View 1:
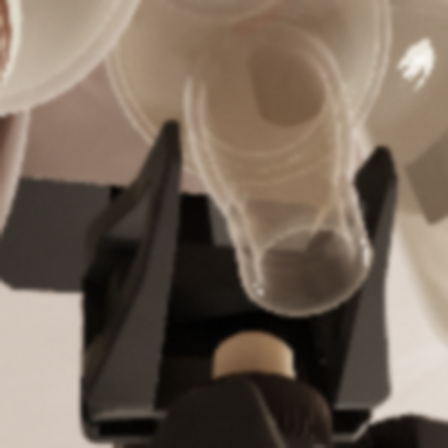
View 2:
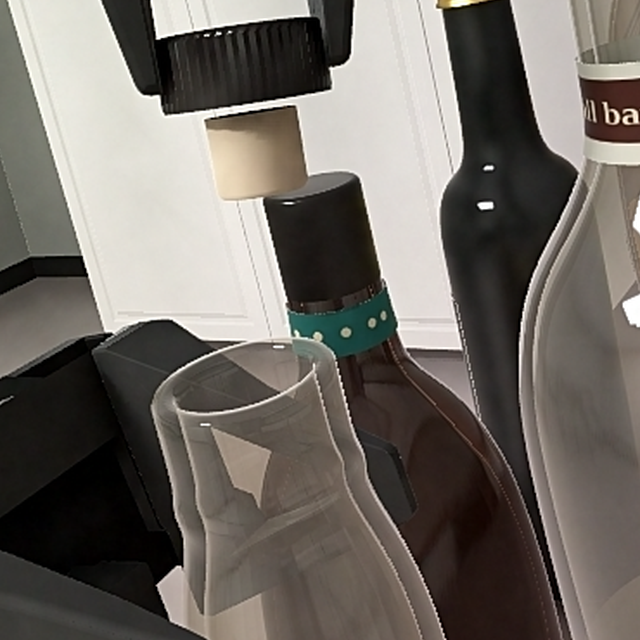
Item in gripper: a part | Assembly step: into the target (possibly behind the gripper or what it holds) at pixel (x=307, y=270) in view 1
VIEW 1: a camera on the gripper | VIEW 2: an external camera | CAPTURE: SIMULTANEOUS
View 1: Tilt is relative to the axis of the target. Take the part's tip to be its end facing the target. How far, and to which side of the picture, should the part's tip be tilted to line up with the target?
7° to the left
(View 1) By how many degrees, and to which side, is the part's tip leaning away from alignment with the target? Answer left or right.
7 degrees, right
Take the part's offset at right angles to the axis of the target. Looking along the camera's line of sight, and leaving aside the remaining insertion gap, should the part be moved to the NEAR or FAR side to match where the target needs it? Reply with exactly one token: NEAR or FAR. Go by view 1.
FAR
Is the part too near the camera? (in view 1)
Yes
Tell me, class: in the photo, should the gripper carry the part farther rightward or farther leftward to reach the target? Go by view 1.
It should carry it farther rightward.
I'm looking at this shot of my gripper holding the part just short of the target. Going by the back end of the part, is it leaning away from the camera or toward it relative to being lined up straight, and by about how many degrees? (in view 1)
Toward the camera, 2°
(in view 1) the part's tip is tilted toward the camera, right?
no
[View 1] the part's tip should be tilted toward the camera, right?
yes
